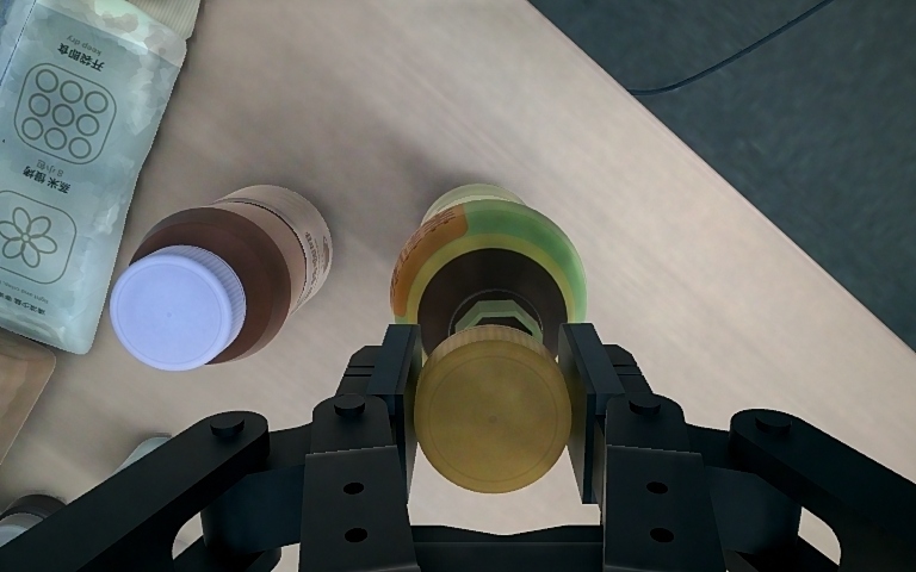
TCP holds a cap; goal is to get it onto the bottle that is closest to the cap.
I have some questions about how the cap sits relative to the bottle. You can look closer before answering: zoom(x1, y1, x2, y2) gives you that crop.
zoom(370, 170, 750, 550)
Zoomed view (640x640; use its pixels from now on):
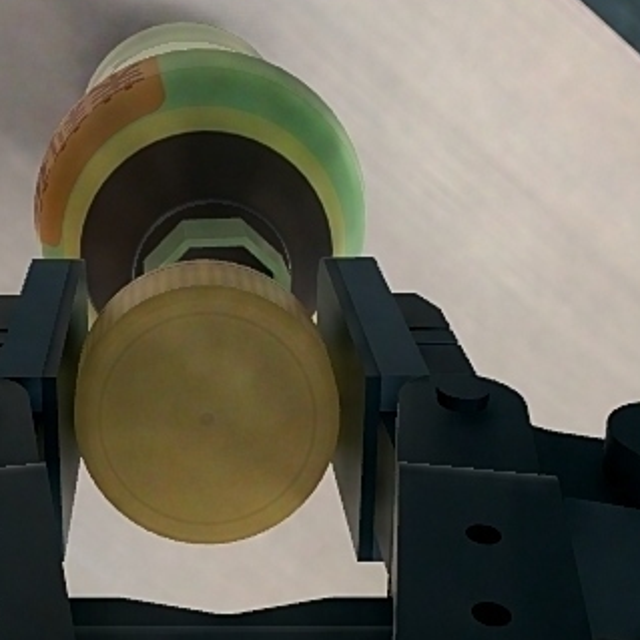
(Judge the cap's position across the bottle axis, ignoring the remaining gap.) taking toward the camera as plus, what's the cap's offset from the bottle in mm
+8.0 mm
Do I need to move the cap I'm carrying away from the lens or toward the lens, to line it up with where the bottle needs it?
I need to move it away from the lens.
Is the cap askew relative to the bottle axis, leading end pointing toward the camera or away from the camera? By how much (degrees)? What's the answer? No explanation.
away, 8°
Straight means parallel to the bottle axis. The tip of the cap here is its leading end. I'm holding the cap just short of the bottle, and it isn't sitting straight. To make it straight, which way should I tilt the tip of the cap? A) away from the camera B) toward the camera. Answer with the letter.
B
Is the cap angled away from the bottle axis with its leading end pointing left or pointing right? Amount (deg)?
0°
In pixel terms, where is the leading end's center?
[203, 382]
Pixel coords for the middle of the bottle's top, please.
[217, 308]
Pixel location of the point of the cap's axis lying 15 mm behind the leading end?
[207, 415]
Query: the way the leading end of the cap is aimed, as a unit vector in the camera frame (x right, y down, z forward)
[0.02, -0.10, 0.99]
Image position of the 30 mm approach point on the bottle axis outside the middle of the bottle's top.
[231, 374]
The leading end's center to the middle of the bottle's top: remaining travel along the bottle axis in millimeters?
51.0 mm
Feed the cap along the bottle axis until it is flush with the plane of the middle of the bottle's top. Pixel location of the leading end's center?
[187, 267]
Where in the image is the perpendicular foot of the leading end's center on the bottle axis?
[244, 434]
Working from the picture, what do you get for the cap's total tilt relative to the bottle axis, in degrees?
8°
